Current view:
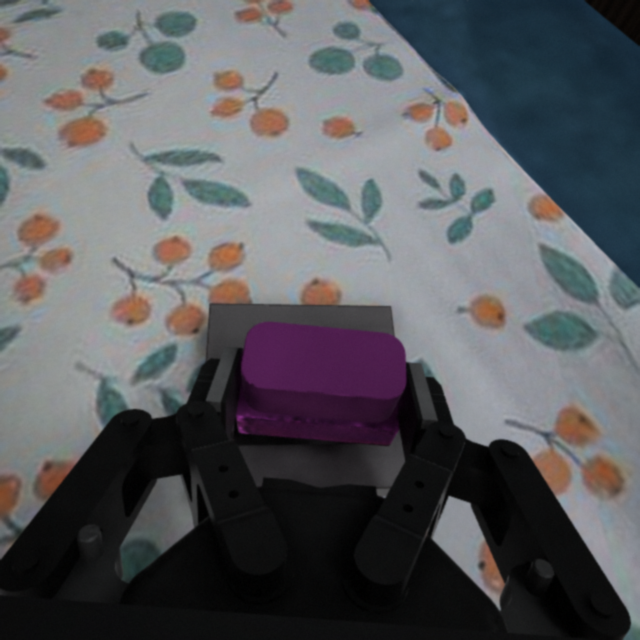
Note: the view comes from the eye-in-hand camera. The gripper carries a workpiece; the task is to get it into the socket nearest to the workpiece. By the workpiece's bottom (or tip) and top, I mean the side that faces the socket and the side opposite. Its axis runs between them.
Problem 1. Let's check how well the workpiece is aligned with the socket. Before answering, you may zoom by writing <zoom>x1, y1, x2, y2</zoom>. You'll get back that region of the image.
<zoom>170, 290, 440, 560</zoom>
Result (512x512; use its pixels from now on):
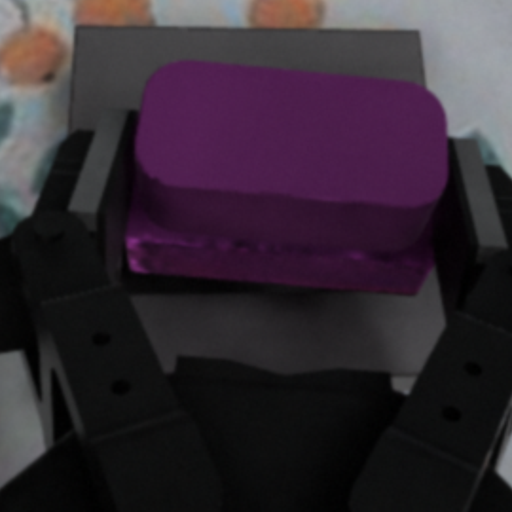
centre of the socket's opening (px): [258, 221]
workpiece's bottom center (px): [278, 216]
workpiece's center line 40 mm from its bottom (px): [293, 133]
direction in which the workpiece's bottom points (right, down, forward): [-0.08, 0.54, 0.84]
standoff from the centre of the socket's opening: 14 mm
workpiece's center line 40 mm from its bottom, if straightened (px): [299, 153]
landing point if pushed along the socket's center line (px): [273, 233]
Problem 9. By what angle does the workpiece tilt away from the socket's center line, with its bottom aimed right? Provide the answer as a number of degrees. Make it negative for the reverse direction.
3
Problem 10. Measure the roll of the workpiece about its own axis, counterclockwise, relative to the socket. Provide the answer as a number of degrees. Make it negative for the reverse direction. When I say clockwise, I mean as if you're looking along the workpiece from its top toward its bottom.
-7
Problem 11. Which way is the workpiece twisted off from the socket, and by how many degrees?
Clockwise, 7°
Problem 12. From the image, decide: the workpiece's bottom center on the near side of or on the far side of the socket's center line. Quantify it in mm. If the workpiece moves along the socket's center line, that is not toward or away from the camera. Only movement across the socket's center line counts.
near side, 2 mm
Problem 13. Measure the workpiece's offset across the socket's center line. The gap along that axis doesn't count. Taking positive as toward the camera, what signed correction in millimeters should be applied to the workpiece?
-2 mm
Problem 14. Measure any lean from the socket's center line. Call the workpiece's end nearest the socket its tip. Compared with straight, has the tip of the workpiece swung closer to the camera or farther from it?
closer
